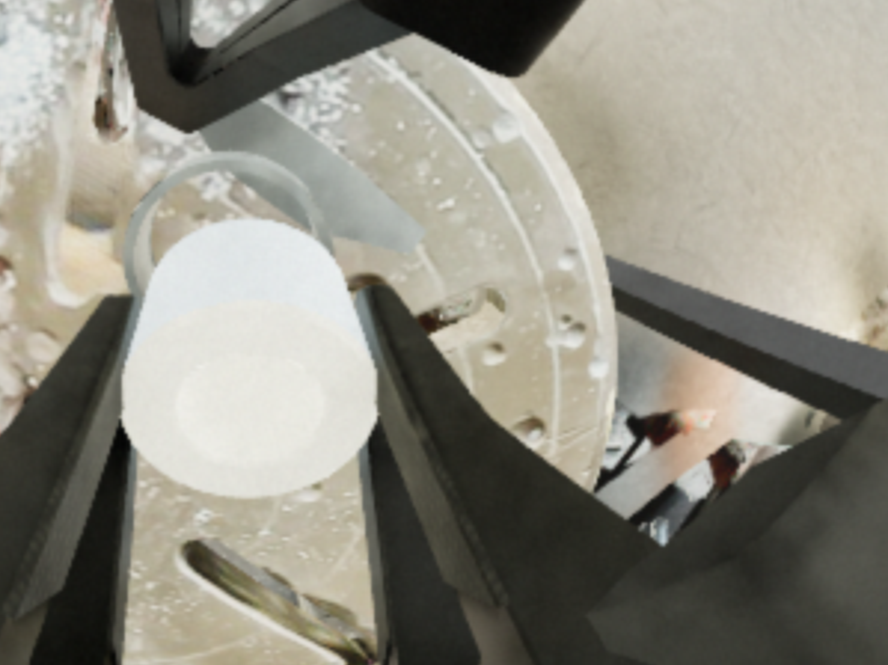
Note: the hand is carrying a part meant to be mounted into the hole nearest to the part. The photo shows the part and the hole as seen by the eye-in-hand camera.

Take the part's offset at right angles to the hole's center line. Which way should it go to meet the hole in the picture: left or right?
Left
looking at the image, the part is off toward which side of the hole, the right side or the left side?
the right side
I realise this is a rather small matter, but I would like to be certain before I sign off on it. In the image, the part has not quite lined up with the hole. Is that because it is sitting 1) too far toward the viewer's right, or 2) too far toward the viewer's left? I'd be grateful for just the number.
1
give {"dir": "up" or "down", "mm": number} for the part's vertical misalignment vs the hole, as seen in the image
{"dir": "down", "mm": 5.9}
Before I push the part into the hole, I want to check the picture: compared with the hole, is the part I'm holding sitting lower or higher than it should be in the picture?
lower
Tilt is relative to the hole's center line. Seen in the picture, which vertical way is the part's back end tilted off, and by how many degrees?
Down, 11°
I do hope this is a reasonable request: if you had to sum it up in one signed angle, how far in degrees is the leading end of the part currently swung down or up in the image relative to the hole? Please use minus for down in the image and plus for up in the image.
+11°
